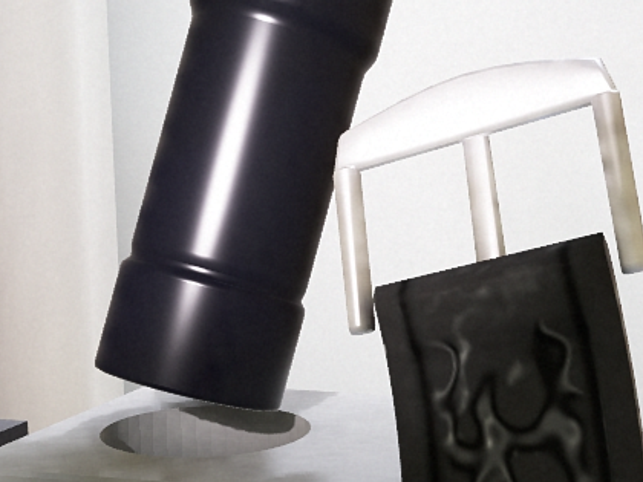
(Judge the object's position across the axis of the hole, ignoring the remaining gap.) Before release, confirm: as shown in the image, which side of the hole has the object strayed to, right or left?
Left
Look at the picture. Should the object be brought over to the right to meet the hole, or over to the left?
right
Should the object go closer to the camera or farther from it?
Closer
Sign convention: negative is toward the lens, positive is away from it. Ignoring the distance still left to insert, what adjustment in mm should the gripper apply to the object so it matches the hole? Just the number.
-6
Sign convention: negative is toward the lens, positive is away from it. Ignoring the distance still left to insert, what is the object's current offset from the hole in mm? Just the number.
6
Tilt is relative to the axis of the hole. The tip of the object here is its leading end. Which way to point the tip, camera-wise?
Away from the camera.
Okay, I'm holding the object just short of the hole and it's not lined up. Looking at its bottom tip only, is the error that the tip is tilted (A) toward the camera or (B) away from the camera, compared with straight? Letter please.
A
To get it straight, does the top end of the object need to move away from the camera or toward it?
Toward
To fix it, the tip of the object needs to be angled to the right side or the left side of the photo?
It needs to be angled to the right side.
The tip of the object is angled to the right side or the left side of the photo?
It is angled to the left side.
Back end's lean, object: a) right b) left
a
